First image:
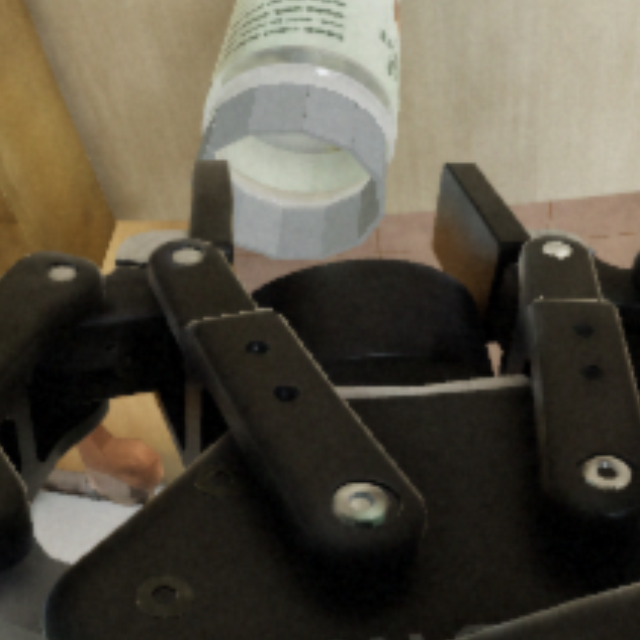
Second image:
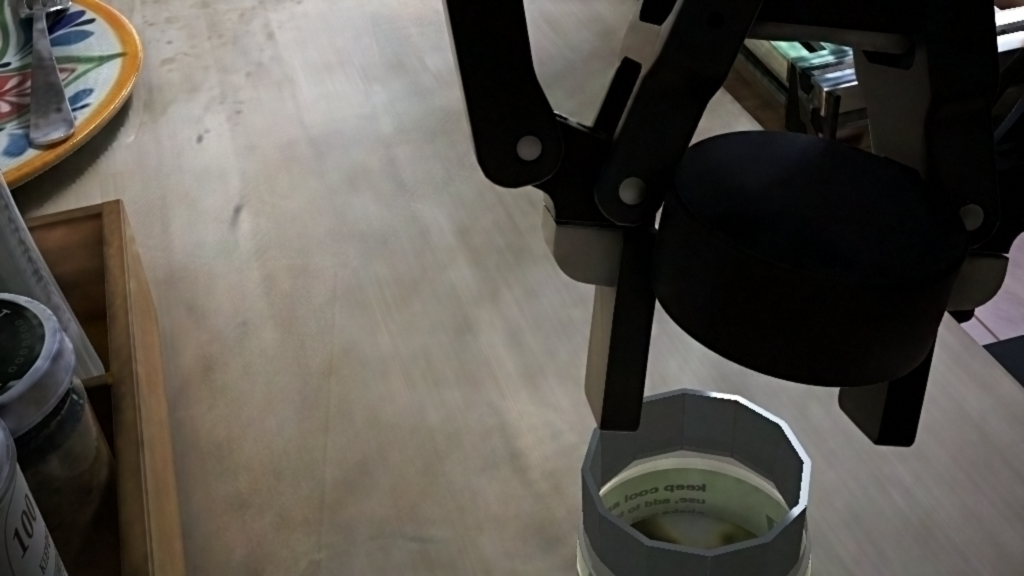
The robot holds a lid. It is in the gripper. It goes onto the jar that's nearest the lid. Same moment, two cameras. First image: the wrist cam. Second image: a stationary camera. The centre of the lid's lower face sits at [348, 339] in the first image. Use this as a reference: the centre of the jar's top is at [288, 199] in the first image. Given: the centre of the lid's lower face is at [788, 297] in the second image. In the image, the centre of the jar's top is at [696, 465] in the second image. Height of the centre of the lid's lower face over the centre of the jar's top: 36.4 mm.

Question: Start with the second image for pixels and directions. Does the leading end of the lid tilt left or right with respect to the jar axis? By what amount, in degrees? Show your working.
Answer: Leading end at [788, 297]
20 mm back along its center line: [820, 198]
If it were straight, that would be at [799, 200]
The difference has a component of 20.8 px right
At about 6.36 px/mm, that's 20.8 / 6.36 = 3.3 mm
Its rear end leans asin(3.3 / 20) = 9° that way, so its leading end points left
So: 9 degrees left
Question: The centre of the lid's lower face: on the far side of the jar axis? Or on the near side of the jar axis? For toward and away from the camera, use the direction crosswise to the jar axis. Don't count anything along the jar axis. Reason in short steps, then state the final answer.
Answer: The second image: leading end at [788, 297], jar at [696, 465]
The first image: leading end at [348, 339], jar at [288, 199]
Let g be the gap along the axis, d the offset away from the second image's camera, and s the offset to the right in the second image
s ≈ 13.8 mm
In the second image it looks 29.6 mm out along the axis: 0.69 g + 0.72 d - 0.03 s = 29.6
In the first image it looks 24.6 mm out along the axis: 0.74 g - 0.66 d + 0.16 s = 24.6
Solving: g = 36.4 mm, d = 6.8 mm
So: Far side
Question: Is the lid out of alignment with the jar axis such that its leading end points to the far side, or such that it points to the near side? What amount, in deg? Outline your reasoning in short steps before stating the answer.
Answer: If it were straight, the lid would be seen about 52° from end-on
It's seen about 57° from end-on
Its rear end leans 57 - 52 = 5° to the far side, so its leading end points to the near side
So: 5 degrees to the near side
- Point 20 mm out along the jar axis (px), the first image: [277, 271]
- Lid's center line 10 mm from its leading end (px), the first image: [354, 384]
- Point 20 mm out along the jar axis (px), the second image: [700, 386]
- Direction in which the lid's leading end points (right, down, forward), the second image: [-0.12, 0.81, 0.58]
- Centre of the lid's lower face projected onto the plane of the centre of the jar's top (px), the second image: [772, 447]
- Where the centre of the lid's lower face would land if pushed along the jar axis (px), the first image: [358, 199]
